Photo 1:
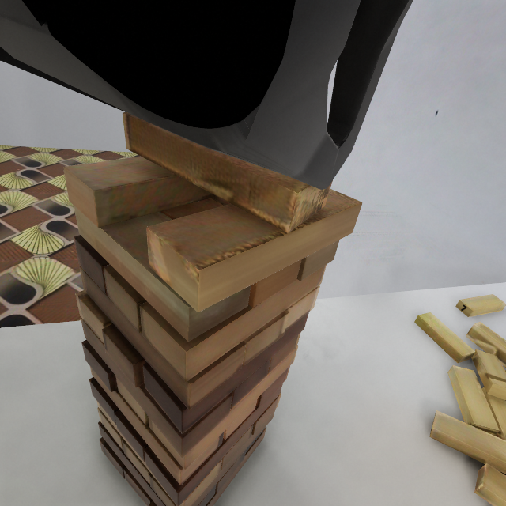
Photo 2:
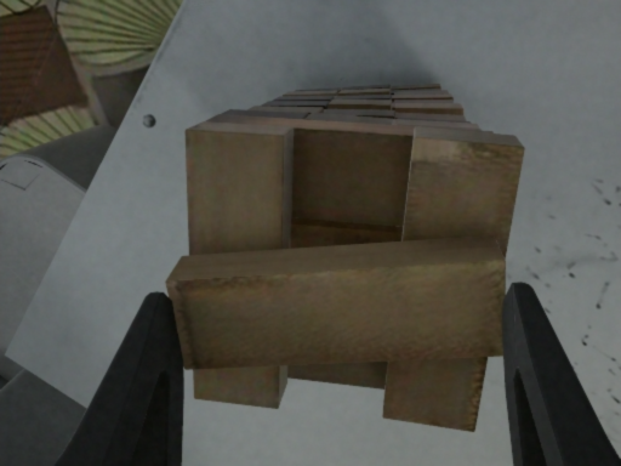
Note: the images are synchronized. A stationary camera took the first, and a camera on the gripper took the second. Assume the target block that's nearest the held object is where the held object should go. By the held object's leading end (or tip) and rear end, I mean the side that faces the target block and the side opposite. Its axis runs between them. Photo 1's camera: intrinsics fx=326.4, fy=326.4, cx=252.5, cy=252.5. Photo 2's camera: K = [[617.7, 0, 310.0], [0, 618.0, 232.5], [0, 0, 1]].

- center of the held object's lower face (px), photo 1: [219, 176]
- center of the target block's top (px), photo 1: [212, 218]
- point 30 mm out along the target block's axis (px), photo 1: [219, 132]
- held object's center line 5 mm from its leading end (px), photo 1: [220, 162]
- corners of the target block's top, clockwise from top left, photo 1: [163, 210], [212, 197], [261, 226], [212, 244]
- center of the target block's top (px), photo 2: [343, 269]
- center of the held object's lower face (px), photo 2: [337, 290]
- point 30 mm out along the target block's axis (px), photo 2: [328, 326]
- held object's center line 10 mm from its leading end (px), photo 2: [335, 312]
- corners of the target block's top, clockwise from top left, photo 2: [290, 222], [402, 231], [394, 315], [288, 305]
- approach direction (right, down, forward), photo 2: [0.15, -0.33, 0.93]
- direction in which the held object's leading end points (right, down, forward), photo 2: [0.09, -0.38, 0.92]
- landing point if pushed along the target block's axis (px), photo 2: [344, 264]
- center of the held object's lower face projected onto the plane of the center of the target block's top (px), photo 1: [216, 217]
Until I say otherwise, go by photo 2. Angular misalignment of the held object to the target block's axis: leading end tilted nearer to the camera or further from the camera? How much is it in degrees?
2° nearer
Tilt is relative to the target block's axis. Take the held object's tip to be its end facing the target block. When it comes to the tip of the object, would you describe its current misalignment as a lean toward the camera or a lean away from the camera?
Toward
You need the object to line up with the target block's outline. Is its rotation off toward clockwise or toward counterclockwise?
It's off toward counterclockwise.
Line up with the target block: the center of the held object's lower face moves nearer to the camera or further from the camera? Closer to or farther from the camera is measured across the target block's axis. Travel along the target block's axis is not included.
further
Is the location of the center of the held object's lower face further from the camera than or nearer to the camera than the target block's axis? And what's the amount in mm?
1.5 mm nearer
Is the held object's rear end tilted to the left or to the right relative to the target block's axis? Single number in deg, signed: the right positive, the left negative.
4
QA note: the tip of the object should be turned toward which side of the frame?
Right
